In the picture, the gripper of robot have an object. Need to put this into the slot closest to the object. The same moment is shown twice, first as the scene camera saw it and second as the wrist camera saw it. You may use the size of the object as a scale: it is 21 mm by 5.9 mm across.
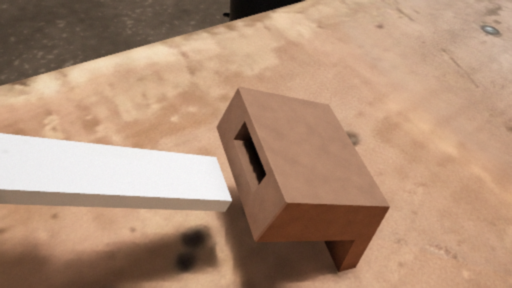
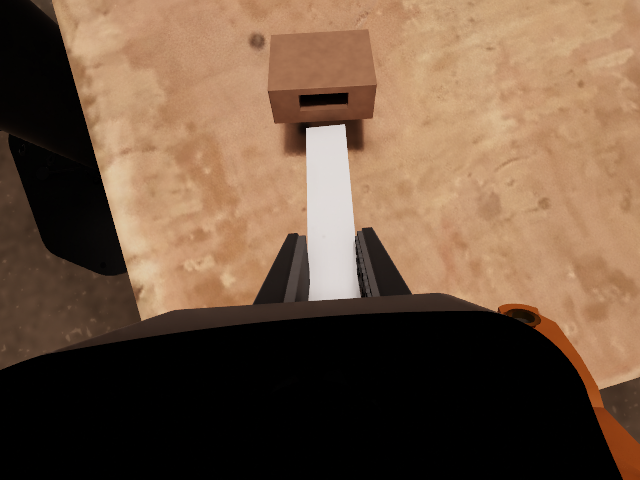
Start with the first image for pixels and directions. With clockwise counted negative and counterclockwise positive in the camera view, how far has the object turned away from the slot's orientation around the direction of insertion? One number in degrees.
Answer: +3°

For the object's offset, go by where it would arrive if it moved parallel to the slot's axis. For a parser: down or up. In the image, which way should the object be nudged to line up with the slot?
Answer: up

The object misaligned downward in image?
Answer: Yes

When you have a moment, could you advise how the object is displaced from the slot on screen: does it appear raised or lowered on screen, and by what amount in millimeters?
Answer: Lowered, 10.5 mm

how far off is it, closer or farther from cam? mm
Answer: farther, 10.7 mm

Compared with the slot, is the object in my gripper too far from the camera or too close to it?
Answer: It's too far from the camera.
